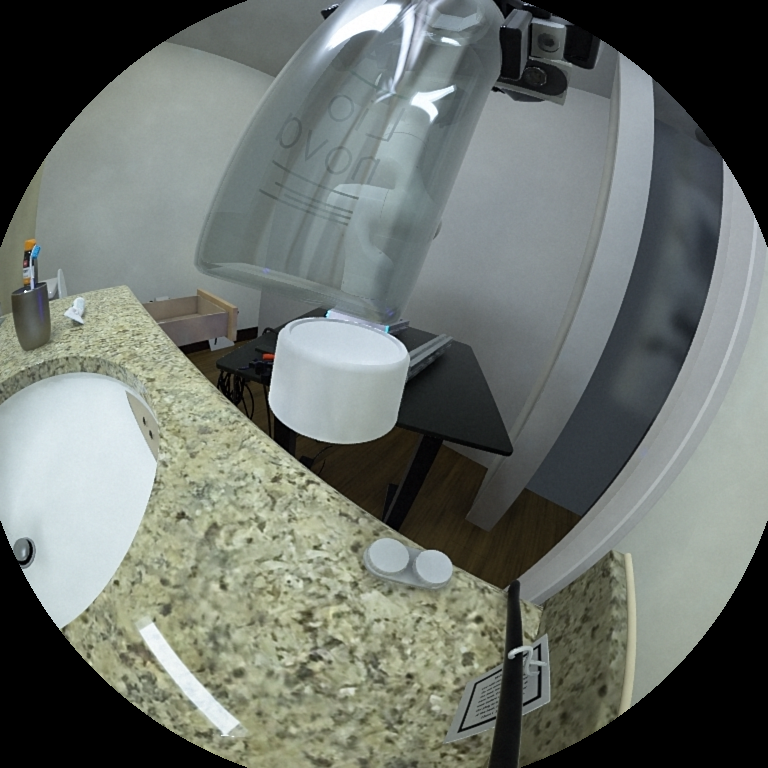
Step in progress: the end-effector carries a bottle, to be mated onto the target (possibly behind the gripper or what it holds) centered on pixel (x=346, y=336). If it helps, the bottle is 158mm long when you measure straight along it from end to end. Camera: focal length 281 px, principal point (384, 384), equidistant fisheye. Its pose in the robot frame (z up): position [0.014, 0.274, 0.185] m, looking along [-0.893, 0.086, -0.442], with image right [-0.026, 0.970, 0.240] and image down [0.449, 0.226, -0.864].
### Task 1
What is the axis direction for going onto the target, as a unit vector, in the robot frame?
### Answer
[0.00, 0.00, -1.00]

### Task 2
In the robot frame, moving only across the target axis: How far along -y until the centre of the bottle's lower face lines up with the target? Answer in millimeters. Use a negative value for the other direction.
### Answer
-15.6

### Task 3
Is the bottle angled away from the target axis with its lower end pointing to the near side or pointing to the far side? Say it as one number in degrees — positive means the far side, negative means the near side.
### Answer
-11

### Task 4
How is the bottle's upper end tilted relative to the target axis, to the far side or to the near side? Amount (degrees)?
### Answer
11° to the far side

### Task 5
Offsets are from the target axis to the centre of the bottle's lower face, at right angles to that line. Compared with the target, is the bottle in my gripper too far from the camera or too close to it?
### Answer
It's too far from the camera.

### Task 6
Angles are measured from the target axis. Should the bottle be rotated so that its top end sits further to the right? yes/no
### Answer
no

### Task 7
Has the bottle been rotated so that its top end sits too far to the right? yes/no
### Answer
yes

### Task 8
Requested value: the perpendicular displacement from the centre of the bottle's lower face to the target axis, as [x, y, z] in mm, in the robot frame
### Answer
[1.8, 15.6, 0.0]

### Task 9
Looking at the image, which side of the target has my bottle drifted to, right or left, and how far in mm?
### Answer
Left, 14.9 mm

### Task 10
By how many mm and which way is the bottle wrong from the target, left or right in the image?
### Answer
14.9 mm left

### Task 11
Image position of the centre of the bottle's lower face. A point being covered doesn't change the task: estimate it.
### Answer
(294, 294)

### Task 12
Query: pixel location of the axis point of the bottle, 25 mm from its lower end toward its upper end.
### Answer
(327, 205)

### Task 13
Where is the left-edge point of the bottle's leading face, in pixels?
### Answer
(201, 270)

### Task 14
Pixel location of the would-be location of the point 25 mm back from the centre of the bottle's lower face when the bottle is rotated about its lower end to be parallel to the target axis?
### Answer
(314, 198)

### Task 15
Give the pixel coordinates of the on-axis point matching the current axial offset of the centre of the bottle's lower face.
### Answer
(352, 308)

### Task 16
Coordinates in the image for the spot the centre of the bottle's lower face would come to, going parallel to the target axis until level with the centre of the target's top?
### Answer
(291, 322)
